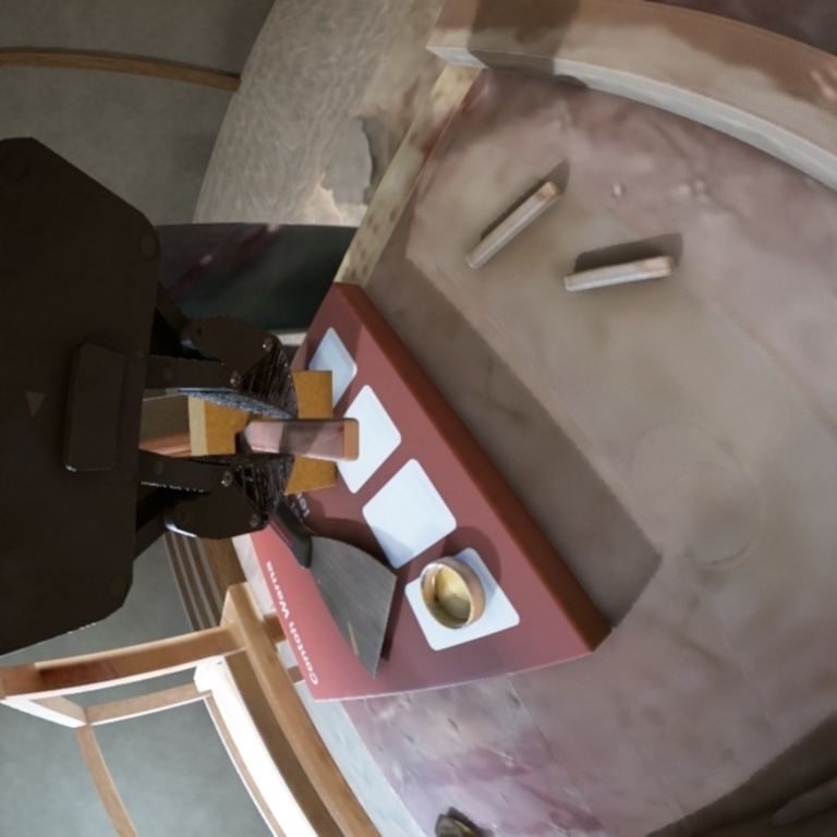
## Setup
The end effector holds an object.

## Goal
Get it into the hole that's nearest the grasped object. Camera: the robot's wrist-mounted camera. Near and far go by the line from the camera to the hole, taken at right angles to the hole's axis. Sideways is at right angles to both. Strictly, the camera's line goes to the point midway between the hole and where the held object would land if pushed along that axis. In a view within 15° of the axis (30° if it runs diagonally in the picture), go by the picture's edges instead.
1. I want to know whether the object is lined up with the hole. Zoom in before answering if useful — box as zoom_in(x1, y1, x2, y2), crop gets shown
zoom_in(180, 370, 290, 480)
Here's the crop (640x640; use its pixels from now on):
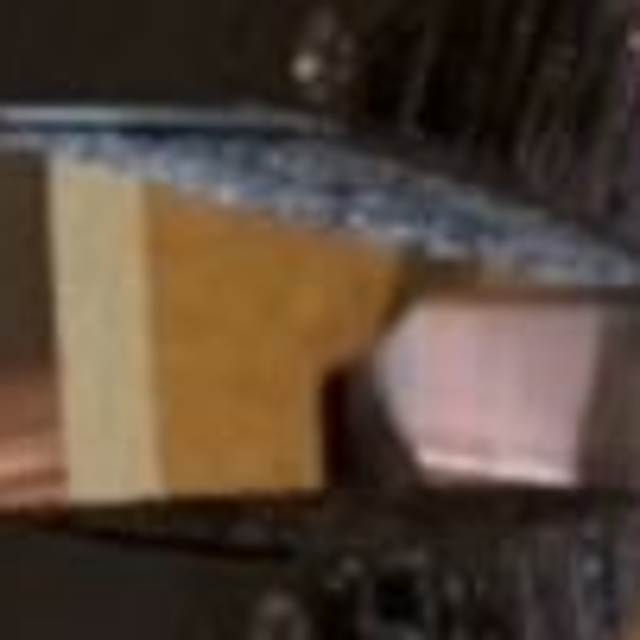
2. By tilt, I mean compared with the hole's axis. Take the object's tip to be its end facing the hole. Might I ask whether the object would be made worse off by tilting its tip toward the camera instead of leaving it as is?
No
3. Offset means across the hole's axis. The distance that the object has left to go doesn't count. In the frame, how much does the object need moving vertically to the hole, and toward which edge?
8 mm, toward the bottom edge
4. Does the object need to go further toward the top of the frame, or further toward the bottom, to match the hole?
Further toward the bottom
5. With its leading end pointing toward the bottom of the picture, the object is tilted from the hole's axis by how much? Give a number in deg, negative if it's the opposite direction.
4
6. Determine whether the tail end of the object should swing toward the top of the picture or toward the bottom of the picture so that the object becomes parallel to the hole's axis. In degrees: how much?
4 deg down
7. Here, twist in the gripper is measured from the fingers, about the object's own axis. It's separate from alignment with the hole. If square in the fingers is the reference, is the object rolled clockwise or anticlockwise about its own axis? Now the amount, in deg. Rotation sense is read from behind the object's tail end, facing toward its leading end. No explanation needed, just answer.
4 deg anticlockwise
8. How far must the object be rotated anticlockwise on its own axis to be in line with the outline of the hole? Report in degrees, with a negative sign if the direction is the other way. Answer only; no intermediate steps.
5
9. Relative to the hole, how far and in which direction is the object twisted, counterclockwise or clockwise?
It's twisted 5° clockwise.
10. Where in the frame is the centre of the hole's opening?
(372, 455)
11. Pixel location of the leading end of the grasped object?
(377, 371)
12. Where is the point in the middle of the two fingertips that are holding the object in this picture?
(629, 386)
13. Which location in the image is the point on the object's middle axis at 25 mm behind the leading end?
(461, 377)
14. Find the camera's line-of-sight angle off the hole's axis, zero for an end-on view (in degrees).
21
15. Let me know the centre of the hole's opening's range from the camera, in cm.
27.1 cm
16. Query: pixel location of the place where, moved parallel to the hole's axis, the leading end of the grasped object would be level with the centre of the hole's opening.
(375, 371)
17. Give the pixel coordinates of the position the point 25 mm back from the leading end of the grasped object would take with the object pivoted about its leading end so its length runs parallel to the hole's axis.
(463, 399)
